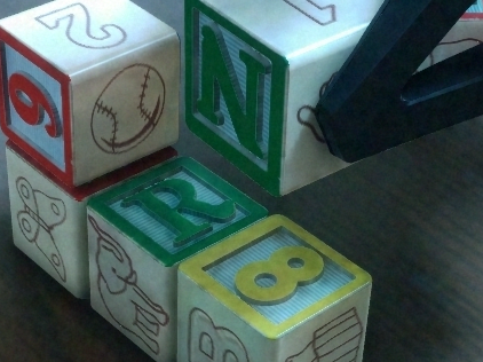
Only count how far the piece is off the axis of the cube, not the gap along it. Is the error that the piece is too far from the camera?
Yes
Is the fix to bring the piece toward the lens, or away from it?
Toward the lens, 0.9 mm.
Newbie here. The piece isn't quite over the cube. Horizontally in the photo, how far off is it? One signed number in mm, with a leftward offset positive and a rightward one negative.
-1.4 mm
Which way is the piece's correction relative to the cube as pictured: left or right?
Left
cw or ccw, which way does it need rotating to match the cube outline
ccw
